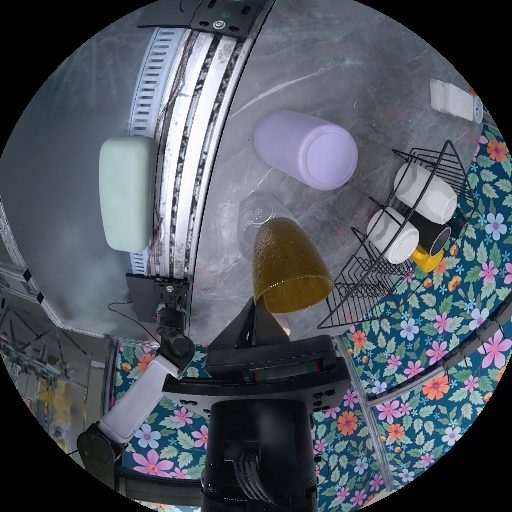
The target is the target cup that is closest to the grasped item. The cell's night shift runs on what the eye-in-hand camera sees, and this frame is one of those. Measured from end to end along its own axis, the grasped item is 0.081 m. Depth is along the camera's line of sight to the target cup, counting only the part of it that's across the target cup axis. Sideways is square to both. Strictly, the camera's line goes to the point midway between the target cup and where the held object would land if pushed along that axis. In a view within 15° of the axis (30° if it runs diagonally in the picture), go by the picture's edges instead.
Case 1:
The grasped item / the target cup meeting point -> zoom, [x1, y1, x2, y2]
[160, 120, 380, 340]
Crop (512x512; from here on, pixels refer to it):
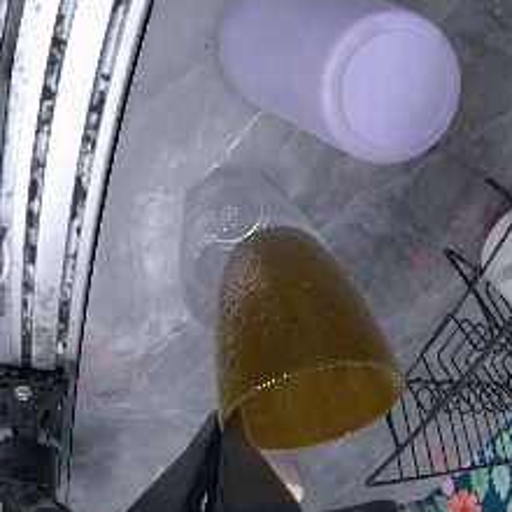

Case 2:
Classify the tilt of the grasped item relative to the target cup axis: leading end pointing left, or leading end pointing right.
right

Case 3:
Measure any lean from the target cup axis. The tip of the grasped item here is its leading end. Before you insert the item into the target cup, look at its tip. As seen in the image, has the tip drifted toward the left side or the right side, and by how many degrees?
The right side, 6 degrees

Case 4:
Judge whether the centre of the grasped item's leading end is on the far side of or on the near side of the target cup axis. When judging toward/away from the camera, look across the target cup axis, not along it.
near side

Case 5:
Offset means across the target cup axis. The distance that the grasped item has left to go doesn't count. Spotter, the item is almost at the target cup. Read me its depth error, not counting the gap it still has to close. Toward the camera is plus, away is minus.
+18.5 mm

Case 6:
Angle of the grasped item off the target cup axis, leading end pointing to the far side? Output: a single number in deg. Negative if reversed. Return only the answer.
-8

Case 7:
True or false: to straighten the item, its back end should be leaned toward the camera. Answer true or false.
true

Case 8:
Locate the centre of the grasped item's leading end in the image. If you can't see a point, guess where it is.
x=273, y=263

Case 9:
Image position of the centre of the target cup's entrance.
x=259, y=285

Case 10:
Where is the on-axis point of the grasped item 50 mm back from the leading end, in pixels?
x=297, y=347

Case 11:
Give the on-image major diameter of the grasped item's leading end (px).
100 px

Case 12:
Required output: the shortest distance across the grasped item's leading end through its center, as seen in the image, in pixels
68 px

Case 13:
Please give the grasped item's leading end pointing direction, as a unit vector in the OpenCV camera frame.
[-0.13, -0.78, 0.61]

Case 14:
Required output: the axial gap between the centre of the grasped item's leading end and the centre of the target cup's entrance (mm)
10.6 mm

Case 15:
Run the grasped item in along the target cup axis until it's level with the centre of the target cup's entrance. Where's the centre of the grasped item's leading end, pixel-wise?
x=268, y=251

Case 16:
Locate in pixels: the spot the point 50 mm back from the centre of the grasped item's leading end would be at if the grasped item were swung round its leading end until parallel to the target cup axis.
x=306, y=333
